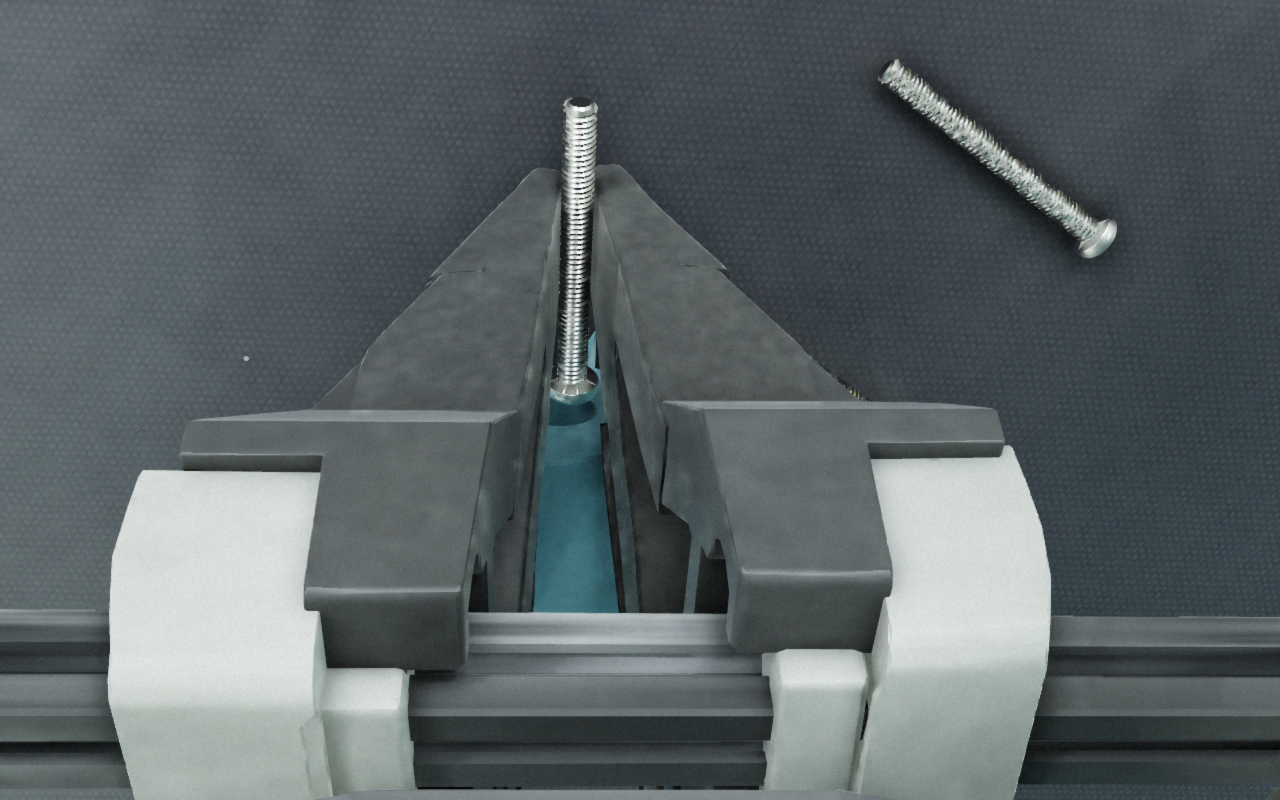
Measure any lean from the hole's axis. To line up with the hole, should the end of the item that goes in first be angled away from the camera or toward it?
toward

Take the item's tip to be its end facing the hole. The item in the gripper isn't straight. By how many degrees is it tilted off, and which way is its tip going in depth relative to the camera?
14.3°, tip away from the camera

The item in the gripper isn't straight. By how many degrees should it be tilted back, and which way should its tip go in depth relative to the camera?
14.3°, tip toward the camera

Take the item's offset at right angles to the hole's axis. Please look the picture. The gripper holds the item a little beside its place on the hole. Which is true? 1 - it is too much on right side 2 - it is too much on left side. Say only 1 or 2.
1

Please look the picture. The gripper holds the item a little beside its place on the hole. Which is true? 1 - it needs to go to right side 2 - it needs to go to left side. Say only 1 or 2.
2

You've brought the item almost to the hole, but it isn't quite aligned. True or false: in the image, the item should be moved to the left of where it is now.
True
